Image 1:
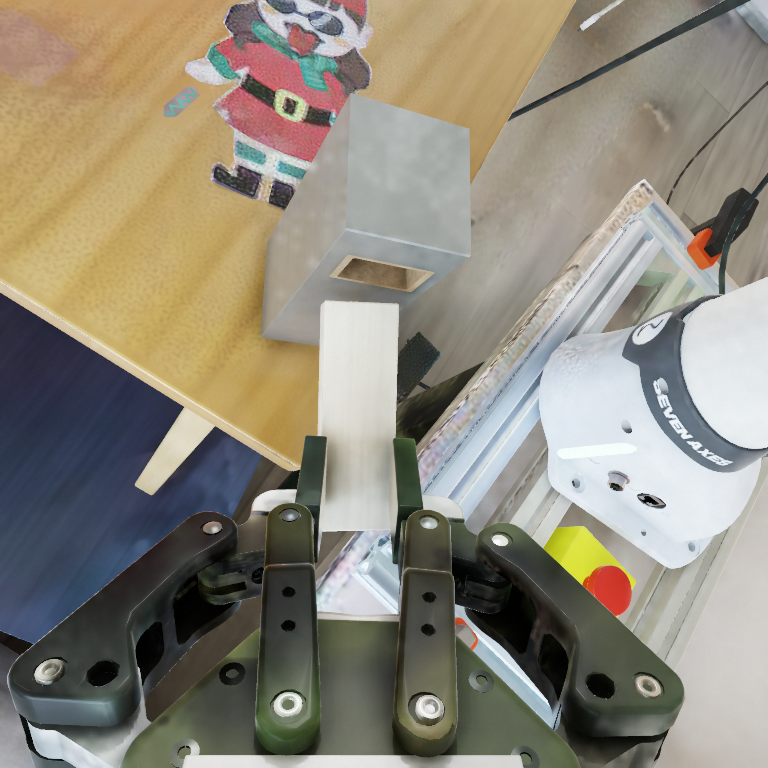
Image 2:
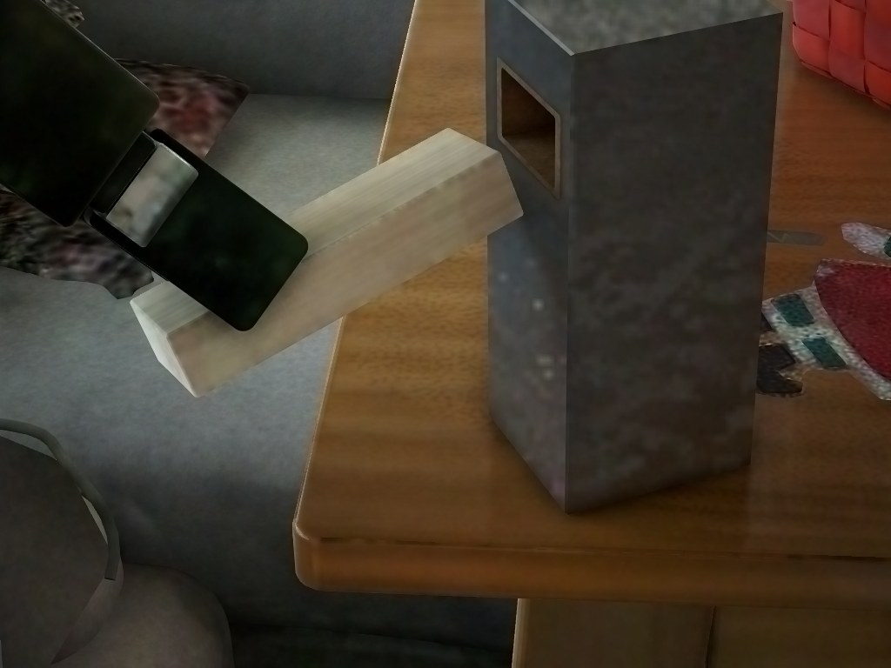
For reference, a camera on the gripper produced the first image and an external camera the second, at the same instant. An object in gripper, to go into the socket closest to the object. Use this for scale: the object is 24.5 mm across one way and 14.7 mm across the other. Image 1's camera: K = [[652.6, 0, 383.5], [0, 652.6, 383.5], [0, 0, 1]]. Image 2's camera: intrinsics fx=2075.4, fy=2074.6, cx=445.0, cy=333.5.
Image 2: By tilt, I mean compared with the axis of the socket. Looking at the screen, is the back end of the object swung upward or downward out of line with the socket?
downward

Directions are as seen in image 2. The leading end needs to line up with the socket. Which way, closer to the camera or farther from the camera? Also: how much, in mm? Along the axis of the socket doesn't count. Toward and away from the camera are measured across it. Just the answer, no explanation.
8 mm closer

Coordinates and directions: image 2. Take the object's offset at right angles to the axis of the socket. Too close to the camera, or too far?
Too far.

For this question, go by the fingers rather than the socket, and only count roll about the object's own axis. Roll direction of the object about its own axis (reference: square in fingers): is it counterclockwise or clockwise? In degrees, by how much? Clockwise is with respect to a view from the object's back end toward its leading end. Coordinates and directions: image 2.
7° clockwise

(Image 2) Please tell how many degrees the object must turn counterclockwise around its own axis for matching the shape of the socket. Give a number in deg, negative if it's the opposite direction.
-12

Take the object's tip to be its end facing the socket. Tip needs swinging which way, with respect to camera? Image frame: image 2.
Away from the camera.

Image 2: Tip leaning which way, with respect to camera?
Toward the camera.
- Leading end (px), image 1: [359, 303]
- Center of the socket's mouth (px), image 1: [381, 274]
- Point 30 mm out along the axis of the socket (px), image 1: [379, 362]
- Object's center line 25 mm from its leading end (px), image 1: [357, 378]
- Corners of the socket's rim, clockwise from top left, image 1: [353, 257], [427, 272], [406, 289], [336, 276]
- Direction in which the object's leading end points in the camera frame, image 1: [0.03, -1.00, -0.03]
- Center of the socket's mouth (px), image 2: [527, 127]
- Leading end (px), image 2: [486, 169]
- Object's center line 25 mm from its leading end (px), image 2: [381, 228]
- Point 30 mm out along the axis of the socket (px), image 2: [387, 156]
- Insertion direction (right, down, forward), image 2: [0.92, -0.22, 0.32]
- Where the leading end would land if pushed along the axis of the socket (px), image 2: [519, 162]
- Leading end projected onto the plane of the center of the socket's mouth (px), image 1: [359, 283]

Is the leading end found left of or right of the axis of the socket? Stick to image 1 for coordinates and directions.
Left

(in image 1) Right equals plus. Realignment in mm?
7 mm
